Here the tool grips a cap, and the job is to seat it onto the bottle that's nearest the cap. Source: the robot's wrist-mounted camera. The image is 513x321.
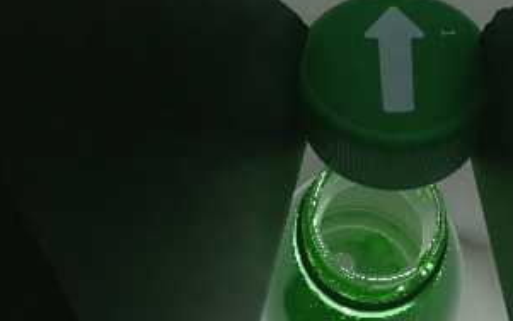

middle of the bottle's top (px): [377, 210]
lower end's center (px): [393, 106]
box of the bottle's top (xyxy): [308, 146, 445, 284]
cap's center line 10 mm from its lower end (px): [395, 67]
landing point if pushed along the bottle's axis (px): [382, 148]
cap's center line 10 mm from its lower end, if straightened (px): [400, 76]
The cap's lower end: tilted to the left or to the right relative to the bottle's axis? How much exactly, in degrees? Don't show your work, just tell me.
6° right
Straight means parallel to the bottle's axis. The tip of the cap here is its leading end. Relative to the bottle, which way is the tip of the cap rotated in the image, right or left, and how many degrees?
Right, 6 degrees
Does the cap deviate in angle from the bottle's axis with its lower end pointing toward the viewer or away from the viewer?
toward
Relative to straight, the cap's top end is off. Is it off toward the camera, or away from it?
away
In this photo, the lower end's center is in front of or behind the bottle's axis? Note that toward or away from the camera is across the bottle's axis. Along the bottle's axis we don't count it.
behind
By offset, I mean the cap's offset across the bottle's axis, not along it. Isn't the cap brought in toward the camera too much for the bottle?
No
